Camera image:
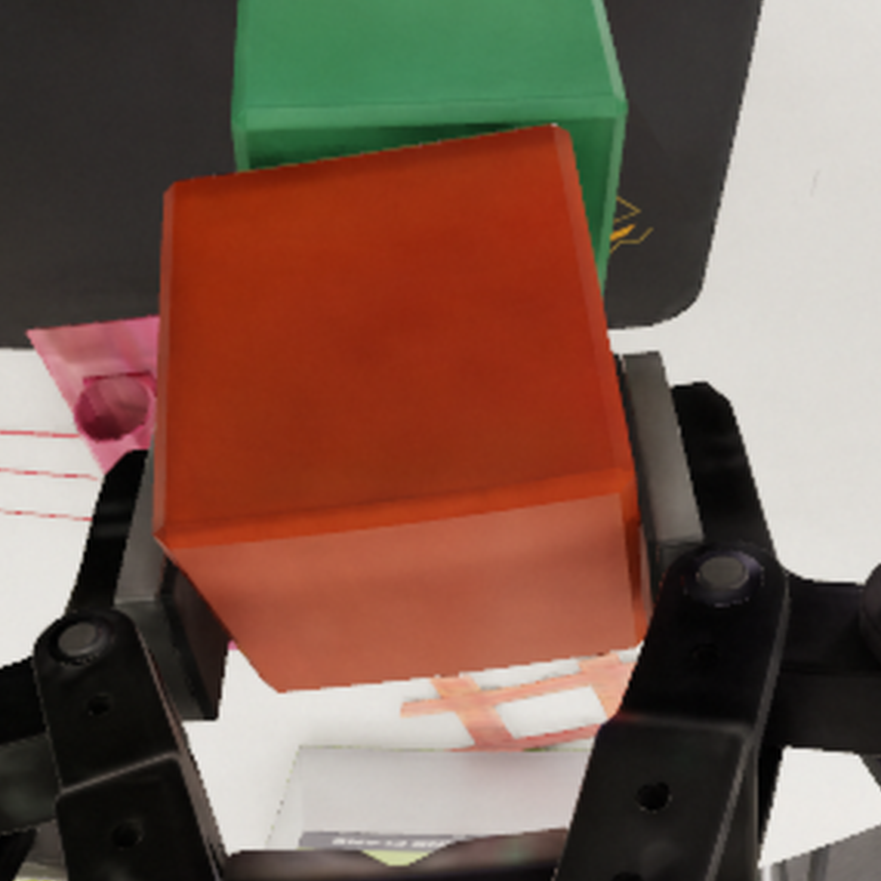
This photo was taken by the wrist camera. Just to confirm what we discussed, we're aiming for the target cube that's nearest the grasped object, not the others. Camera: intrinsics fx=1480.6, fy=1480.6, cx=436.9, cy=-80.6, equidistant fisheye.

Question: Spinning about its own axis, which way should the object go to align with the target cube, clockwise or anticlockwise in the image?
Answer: It should go clockwise.
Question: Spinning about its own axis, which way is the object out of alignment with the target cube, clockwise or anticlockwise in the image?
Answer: It's out anticlockwise.
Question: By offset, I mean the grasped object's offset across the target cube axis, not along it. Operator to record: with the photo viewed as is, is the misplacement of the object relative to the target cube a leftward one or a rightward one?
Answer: Leftward
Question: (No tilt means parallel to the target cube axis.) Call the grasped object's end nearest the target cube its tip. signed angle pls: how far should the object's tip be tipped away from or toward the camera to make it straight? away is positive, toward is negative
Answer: +5°
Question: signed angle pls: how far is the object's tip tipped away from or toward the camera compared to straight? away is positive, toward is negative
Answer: -5°
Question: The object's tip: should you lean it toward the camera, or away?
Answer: away
